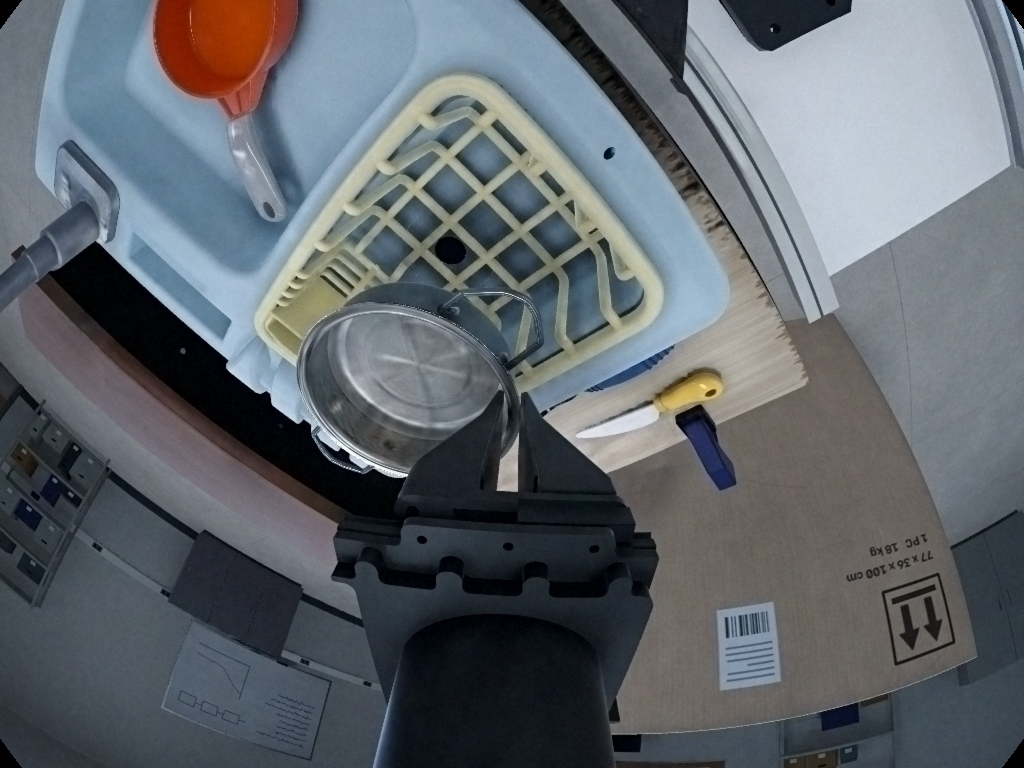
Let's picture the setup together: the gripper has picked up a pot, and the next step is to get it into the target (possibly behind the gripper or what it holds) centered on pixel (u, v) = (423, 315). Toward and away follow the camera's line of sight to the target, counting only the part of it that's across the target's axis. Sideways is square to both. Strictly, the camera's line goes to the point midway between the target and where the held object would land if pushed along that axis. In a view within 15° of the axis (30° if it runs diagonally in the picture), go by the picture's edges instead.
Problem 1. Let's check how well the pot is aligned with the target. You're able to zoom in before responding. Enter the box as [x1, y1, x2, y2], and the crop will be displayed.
[130, 0, 740, 610]
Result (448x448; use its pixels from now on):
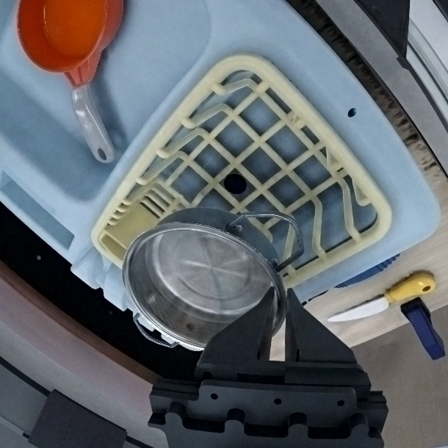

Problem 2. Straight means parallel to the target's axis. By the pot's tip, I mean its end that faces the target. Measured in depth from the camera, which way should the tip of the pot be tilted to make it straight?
Toward the camera

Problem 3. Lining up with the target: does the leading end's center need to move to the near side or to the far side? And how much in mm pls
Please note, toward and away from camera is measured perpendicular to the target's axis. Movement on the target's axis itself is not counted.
19.8 mm to the near side

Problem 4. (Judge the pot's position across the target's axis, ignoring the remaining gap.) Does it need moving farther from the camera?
No.

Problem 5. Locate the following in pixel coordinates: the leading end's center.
(213, 267)

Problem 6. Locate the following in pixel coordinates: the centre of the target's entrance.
(215, 231)

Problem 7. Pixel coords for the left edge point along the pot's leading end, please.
(153, 239)

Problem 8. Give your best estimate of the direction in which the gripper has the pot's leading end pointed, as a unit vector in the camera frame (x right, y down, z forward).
[0.10, -0.64, 0.76]

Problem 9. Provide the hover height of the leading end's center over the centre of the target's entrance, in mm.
9.4

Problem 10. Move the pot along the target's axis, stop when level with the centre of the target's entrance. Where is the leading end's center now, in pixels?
(217, 257)

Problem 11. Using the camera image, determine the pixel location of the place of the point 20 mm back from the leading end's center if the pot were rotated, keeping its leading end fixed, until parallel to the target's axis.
(203, 289)
